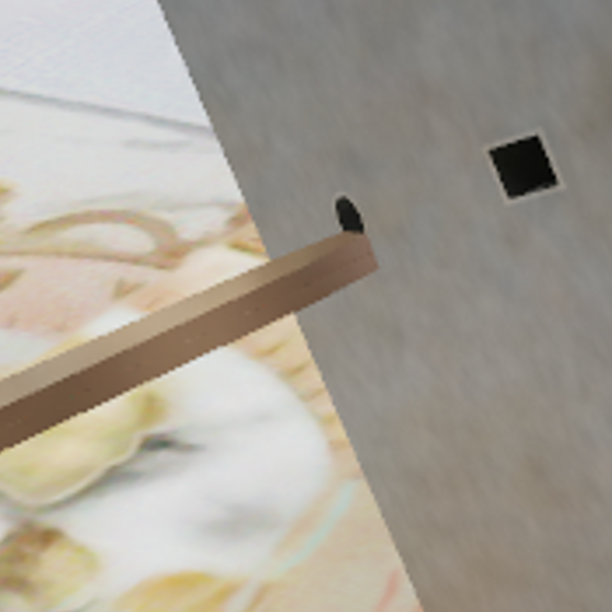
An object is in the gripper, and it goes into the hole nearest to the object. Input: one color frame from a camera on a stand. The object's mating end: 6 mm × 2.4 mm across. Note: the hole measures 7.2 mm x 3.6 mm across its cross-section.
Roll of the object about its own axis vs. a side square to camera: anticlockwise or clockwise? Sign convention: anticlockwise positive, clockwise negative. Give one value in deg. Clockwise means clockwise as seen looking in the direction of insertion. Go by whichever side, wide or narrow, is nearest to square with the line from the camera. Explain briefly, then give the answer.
Across its leading end, its midline runs from [354, 232] to [367, 267]
Square to the camera, that would run from [352, 232] to [369, 267]
So it's rolled about 14° clockwise
=> -14

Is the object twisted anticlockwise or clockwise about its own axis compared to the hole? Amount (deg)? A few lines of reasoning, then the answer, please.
Across its leading end, its midline runs from [354, 232] to [367, 267]
Matched to the hole, that would run from [353, 232] to [369, 267]
So it's rolled about 10° clockwise
=> clockwise, 10°

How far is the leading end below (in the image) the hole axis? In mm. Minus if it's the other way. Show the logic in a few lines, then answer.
Leading end at [361, 250], hole at [523, 167]
Gap along the axis ≈ 13.1 mm
Pushed straight in, it lands at [524, 178]
Its miss has a component of 10.6 px toward the bottom of the picture
Scale that way ≈ 15.15 px/mm
Offset = 10.6 / 15.15 = 0.7 mm
=> +0.7

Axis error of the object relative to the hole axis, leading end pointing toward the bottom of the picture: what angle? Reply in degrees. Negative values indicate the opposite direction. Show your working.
Leading end at [361, 250]
20 mm back along its center line: [89, 375]
If it were straight, that would be at [88, 368]
The difference has a component of 6.3 px toward the bottom of the picture
At about 16.54 px/mm, that's 6.3 / 16.54 = 0.4 mm
Its back end leans asin(0.4 / 20) = 1° that way, so its leading end points toward the top of the picture
=> -1

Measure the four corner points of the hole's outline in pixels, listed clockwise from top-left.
[487, 150], [538, 134], [559, 185], [508, 199]

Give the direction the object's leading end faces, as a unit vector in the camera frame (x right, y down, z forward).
[0.73, -0.43, 0.54]

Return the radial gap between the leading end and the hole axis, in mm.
0.9 mm
